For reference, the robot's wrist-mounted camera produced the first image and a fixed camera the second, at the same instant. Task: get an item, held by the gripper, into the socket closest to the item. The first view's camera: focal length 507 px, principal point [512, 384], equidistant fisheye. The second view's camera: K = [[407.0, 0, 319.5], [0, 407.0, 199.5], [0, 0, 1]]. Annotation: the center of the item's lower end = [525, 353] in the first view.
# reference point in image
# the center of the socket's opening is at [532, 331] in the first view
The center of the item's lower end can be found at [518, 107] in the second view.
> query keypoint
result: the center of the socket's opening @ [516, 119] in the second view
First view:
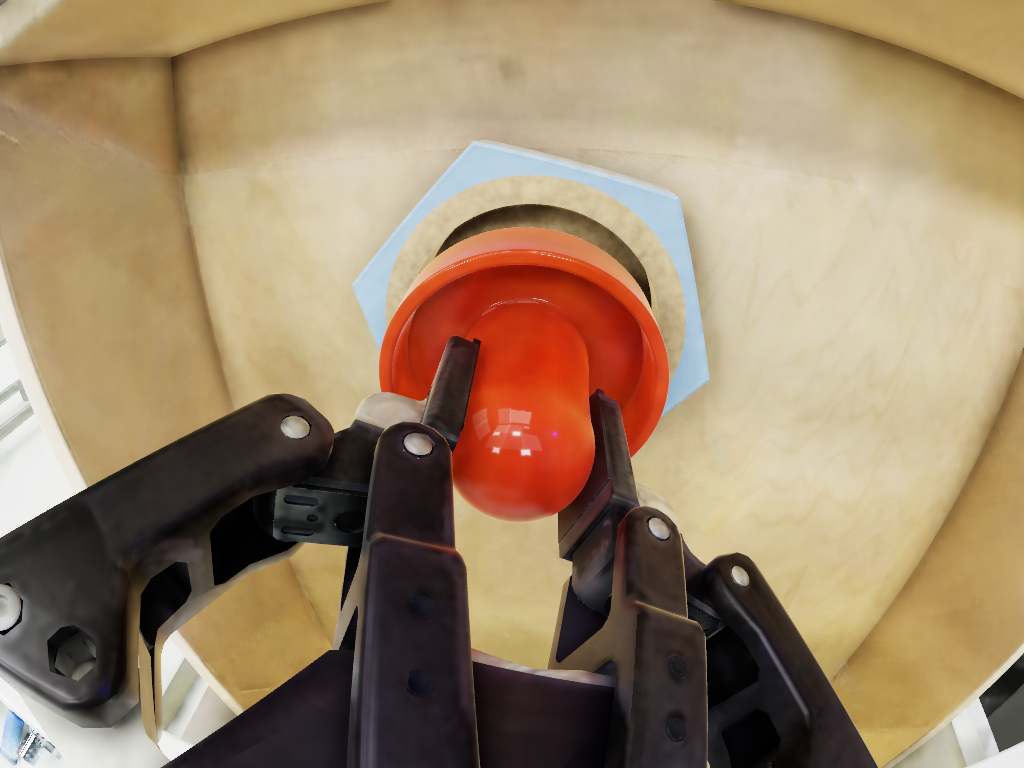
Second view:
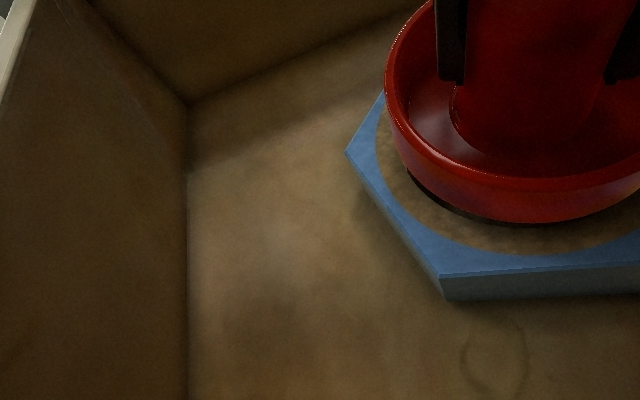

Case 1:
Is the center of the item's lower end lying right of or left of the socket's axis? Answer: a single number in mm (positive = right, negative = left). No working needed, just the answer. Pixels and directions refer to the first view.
-0.5
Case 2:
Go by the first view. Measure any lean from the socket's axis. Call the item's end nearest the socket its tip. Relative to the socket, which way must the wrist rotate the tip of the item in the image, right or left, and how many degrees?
Right, 4.4 degrees
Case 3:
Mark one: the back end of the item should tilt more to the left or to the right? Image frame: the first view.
left
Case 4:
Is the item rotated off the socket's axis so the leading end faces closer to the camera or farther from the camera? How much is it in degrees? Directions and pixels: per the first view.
4.1 deg closer
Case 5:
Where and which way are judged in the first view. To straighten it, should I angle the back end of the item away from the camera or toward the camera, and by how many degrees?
Toward the camera, 4.1 degrees
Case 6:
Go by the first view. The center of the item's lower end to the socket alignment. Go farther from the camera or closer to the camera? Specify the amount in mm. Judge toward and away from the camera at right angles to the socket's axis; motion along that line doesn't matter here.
3.2 mm closer
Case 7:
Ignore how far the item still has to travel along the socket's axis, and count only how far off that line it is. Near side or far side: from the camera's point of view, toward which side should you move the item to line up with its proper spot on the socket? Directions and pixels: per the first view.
Near side
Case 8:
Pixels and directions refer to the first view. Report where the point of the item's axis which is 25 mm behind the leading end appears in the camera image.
[521, 405]
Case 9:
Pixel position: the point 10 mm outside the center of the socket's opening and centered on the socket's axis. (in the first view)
[529, 344]
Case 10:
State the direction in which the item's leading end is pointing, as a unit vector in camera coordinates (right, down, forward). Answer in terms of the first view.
[0.06, -0.55, 0.83]
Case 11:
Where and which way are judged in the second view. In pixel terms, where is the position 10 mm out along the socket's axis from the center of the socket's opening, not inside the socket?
[517, 98]
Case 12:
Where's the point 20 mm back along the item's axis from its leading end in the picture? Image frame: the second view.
[530, 58]
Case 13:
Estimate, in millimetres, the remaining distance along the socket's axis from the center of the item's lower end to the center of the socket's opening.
9.6 mm
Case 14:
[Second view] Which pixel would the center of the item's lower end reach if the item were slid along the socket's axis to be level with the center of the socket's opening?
[517, 128]
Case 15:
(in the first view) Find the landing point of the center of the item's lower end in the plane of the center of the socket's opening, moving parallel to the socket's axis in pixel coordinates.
[528, 340]
